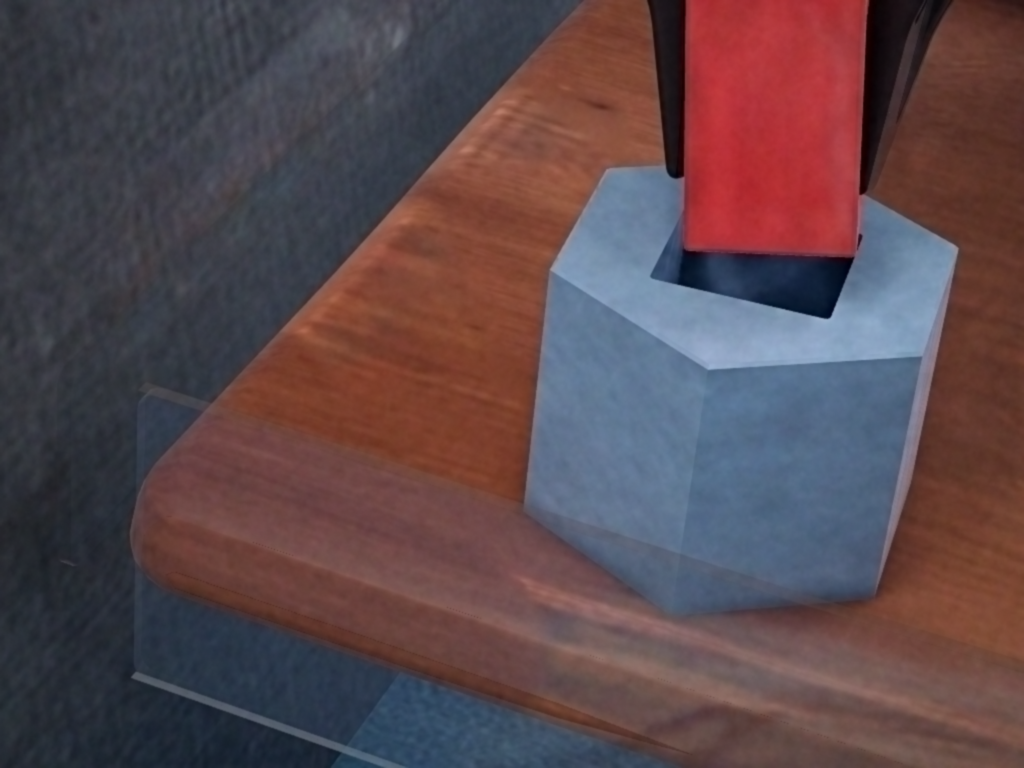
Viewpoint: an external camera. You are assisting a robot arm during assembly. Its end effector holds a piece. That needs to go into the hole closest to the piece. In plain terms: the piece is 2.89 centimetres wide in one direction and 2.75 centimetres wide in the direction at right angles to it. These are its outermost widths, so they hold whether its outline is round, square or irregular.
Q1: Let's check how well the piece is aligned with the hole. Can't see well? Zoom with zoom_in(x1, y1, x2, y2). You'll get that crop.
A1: zoom_in(474, 0, 1024, 550)
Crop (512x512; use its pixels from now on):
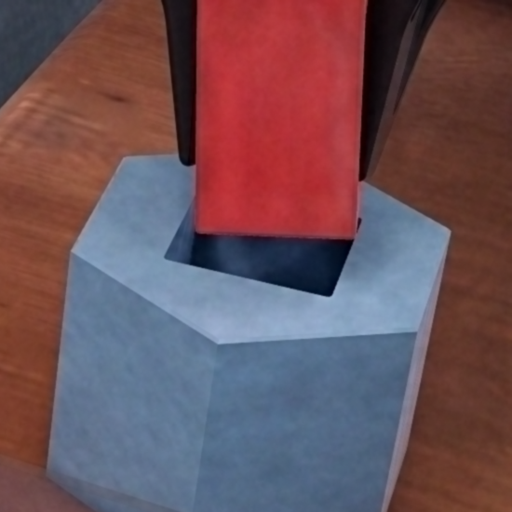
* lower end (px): (279, 210)
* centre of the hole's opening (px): (264, 238)
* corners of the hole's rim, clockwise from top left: (201, 181), (362, 218), (331, 297), (162, 258)
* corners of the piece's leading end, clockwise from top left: (208, 180), (361, 186), (355, 241), (194, 234)
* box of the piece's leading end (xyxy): [194, 180, 361, 241]
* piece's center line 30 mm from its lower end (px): (283, 54)
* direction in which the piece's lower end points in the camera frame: [0.02, 0.91, 0.42]
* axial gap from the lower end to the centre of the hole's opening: 6.9 mm
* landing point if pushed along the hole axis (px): (274, 241)
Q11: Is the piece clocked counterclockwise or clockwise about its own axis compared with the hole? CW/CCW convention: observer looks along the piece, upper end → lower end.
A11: counterclockwise
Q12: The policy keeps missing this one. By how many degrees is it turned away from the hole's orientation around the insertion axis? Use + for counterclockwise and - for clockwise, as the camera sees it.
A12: 8°
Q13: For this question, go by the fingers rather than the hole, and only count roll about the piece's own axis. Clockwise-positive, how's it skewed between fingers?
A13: -8°
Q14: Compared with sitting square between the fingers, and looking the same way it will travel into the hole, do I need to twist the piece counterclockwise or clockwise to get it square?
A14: clockwise
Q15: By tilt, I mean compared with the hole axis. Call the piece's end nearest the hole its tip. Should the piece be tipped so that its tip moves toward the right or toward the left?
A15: Its tip should move toward the left.
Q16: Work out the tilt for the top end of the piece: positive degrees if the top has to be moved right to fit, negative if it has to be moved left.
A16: +7°
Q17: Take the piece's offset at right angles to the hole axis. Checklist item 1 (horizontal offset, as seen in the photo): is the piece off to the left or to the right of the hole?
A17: Right
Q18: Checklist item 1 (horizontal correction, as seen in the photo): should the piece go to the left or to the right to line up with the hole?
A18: Left
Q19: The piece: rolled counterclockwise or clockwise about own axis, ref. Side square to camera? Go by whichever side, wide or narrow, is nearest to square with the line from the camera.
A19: clockwise
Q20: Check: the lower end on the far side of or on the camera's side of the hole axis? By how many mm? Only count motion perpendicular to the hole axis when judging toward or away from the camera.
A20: camera's side, 0.8 mm
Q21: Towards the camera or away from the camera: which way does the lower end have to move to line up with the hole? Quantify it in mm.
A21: away, 0.8 mm
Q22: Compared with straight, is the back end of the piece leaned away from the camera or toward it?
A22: Away from the camera
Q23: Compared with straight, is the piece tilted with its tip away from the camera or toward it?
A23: It's tilted with its tip toward the camera.
